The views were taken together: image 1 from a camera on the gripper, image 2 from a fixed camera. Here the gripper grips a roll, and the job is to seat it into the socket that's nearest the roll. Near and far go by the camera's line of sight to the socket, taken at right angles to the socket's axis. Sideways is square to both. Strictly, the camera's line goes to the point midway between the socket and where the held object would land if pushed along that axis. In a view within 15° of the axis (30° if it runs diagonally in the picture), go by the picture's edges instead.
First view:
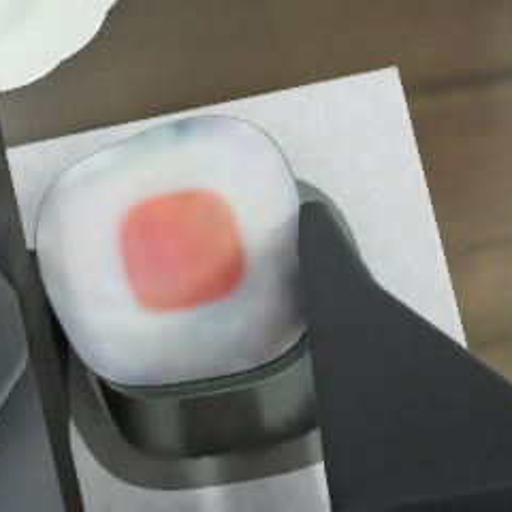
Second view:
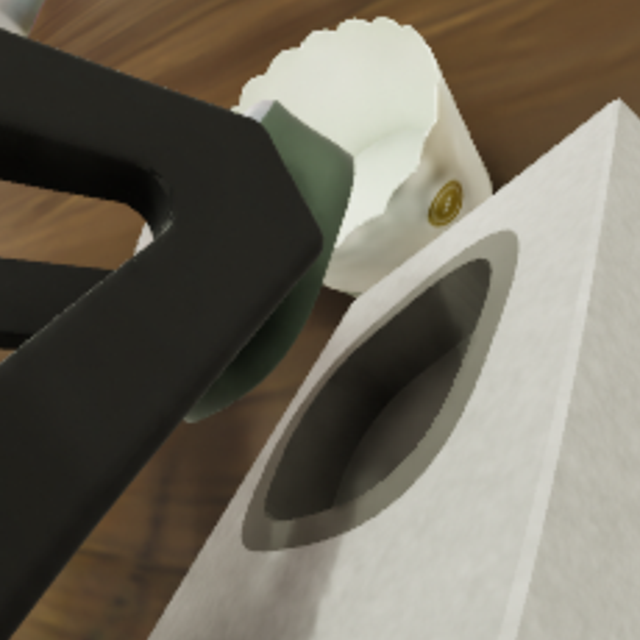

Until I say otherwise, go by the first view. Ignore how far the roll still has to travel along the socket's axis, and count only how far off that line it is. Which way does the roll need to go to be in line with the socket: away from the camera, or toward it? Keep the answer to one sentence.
It needs to go toward the camera.
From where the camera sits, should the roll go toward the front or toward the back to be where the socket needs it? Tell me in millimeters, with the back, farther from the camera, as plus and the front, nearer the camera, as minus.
-1.5 mm
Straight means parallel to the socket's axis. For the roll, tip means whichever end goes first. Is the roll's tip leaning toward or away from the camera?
It's leaning away from the camera.
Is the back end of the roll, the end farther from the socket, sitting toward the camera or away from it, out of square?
Toward the camera
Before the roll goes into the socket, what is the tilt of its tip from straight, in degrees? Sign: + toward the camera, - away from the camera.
-14°
